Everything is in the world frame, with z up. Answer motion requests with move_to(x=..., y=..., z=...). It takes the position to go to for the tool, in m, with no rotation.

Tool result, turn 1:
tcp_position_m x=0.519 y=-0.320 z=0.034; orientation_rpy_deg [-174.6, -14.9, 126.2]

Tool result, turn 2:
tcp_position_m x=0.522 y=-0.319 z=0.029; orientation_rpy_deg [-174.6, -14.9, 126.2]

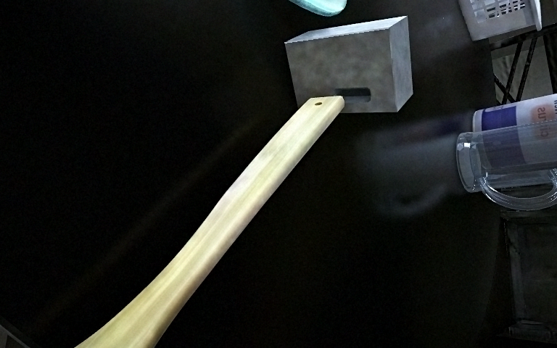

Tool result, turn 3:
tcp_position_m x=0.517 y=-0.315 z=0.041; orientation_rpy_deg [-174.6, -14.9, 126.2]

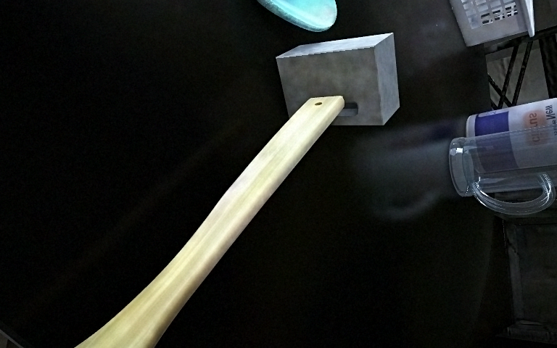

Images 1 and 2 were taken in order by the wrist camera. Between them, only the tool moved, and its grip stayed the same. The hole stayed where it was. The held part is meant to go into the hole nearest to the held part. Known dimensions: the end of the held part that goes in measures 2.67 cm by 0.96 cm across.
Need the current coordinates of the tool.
x=0.517 y=-0.315 z=0.041
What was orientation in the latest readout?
[-174.6, -14.9, 126.2]
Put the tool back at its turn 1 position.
move_to(x=0.519, y=-0.320, z=0.034)
